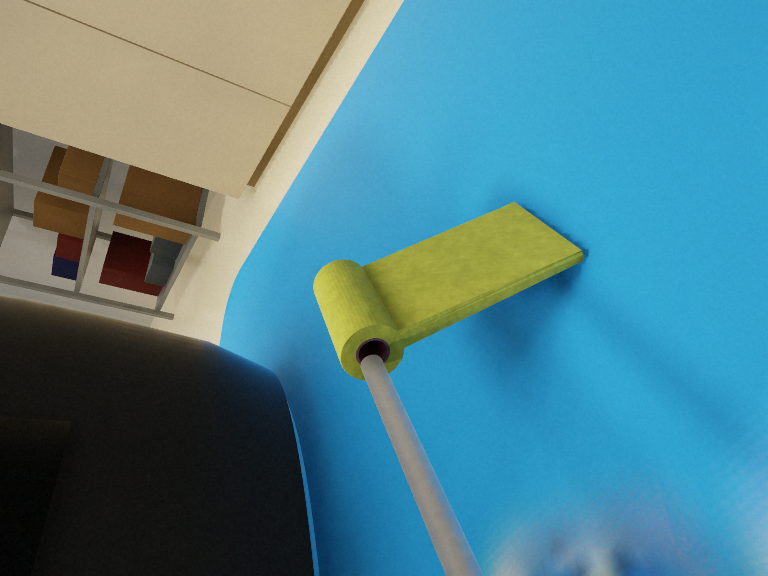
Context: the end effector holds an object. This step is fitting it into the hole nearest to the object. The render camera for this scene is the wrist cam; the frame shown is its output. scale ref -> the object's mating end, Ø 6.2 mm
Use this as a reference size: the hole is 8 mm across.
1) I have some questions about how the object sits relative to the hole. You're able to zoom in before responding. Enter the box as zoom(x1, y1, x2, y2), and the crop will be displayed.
zoom(310, 320, 430, 440)
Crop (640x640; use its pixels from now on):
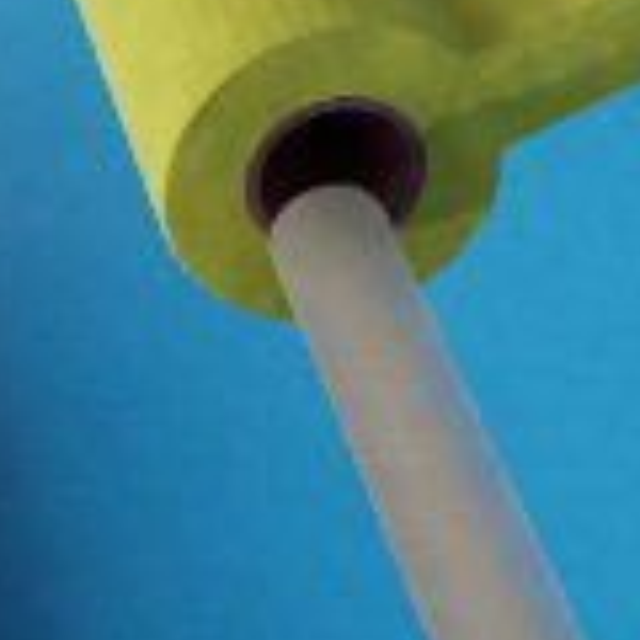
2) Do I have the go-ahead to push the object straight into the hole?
No. Shift the object 2 mm right and 2 mm toward the camera. Then slide it straight in.
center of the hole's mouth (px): (336, 177)
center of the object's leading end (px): (325, 230)
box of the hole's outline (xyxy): [258, 108, 413, 244]
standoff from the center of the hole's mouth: 1 mm
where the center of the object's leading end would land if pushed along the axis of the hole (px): (318, 214)
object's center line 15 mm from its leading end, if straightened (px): (411, 419)
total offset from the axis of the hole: 2 mm
